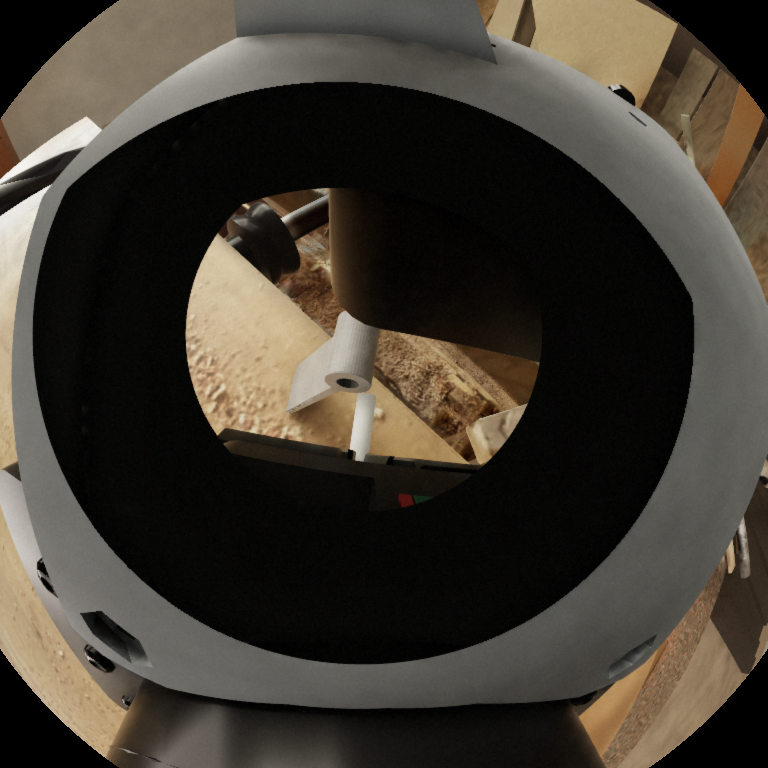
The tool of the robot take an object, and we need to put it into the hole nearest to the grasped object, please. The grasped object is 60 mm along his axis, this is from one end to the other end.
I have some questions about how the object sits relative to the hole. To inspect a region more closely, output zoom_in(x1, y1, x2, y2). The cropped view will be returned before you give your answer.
zoom_in(300, 370, 410, 480)
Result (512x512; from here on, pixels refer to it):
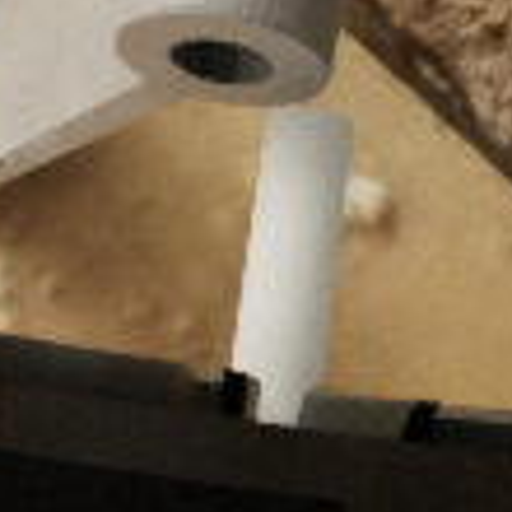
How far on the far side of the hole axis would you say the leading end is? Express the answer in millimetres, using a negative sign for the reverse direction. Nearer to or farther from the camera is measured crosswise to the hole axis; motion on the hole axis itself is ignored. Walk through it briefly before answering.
Leading end at (311, 120), hole at (221, 62)
Gap along the axis ≈ 2.5 mm
Pushed straight in, it lands at (315, 95)
Its miss has a component of 16.5 px away from the camera
Scale that way ≈ 4.42 px/mm
Offset = 16.5 / 4.42 = 3.7 mm
Answer: +3.7
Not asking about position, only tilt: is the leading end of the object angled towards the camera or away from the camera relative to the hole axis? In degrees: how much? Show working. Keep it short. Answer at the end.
Leading end at (311, 120)
20 mm back along its center line: (280, 342)
If it were straight, that would be at (277, 338)
The difference has a component of 4.3 px away from the camera
At about 2.69 px/mm, that's 4.3 / 2.69 = 1.6 mm
Its rear end leans asin(1.6 / 20) = 5° that way, so its leading end points towards the camera
Answer: Towards, 5°
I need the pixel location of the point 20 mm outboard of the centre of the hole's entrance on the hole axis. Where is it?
(181, 282)
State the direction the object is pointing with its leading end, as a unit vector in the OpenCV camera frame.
[0.12, -0.94, 0.33]
